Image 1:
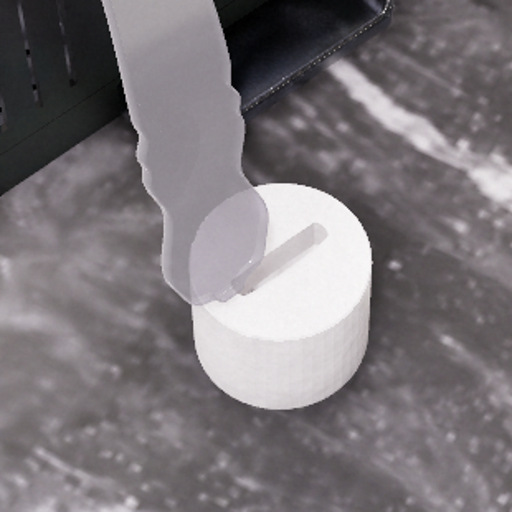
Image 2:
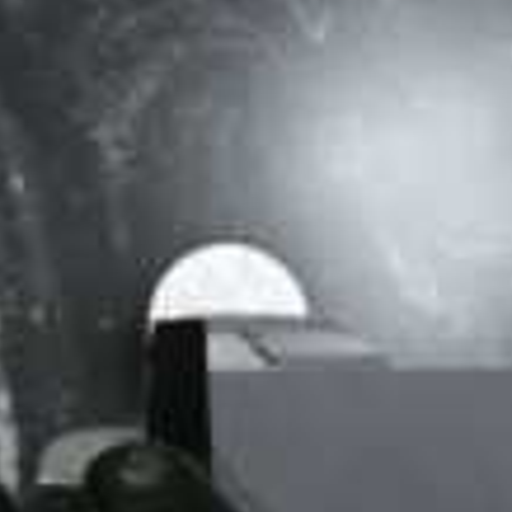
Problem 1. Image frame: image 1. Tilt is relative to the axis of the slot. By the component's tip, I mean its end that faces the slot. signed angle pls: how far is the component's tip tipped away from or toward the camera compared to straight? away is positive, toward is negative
-10°

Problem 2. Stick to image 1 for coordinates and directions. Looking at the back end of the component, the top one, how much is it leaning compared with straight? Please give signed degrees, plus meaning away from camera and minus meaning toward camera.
+10°

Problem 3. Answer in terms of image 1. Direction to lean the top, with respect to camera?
Toward the camera.

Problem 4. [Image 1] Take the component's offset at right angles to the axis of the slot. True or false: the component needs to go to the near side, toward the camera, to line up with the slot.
False

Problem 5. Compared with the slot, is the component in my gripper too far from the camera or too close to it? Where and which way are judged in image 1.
It's too close to the camera.

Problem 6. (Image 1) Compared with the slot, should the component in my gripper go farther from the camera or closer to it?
It should go farther from the camera.

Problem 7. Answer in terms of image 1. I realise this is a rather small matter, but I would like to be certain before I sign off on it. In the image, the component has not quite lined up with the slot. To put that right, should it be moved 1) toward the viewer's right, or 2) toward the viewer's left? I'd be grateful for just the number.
1

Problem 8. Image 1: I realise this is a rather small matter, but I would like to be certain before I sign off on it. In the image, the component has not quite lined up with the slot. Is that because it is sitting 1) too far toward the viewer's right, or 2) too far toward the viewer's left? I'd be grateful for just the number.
2

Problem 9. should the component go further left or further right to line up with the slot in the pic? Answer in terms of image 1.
further right

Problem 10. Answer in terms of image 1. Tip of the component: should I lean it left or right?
Left.
